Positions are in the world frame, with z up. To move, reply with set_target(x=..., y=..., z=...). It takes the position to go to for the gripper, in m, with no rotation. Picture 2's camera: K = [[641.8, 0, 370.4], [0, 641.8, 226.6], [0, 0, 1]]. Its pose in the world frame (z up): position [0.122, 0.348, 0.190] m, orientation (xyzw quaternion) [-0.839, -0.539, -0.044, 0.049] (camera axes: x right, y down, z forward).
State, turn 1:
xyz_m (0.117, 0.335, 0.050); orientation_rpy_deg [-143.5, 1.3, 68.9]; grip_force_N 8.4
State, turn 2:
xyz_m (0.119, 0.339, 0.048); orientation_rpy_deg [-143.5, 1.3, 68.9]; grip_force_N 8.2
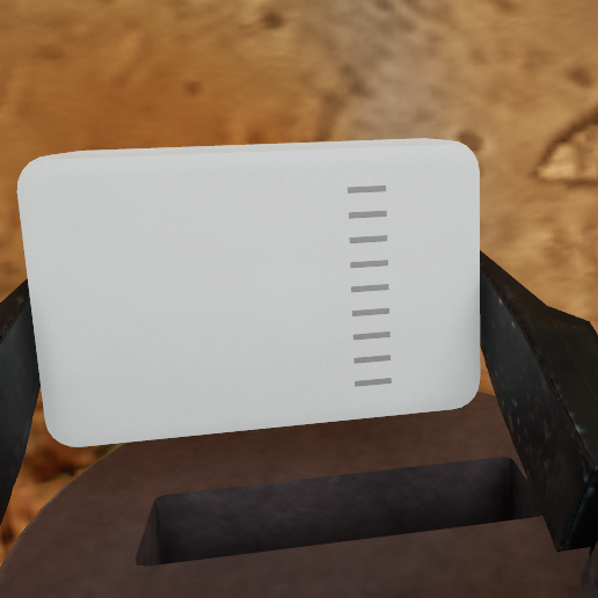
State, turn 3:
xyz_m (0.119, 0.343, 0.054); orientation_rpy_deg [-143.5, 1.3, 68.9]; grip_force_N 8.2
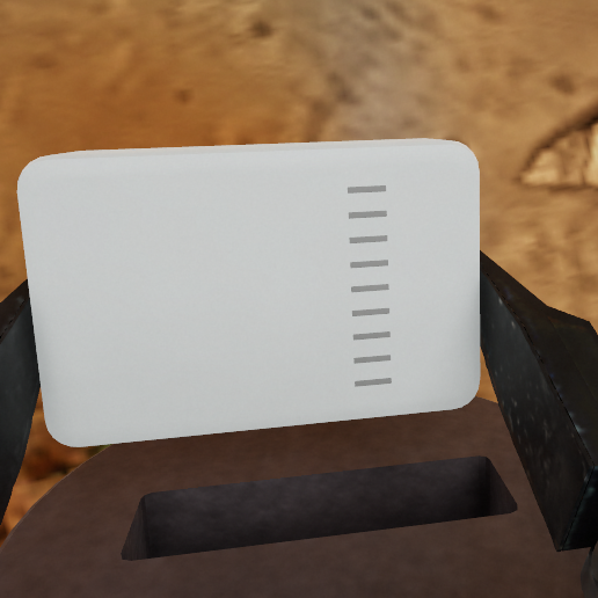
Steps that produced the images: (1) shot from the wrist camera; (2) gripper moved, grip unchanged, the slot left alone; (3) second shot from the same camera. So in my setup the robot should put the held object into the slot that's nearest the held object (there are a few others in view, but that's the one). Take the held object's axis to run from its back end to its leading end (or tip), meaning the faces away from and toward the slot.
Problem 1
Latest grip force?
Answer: 8.2 N
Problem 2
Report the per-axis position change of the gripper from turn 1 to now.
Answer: (0.002, 0.008, 0.004)
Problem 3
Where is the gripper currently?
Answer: (0.119, 0.343, 0.054)
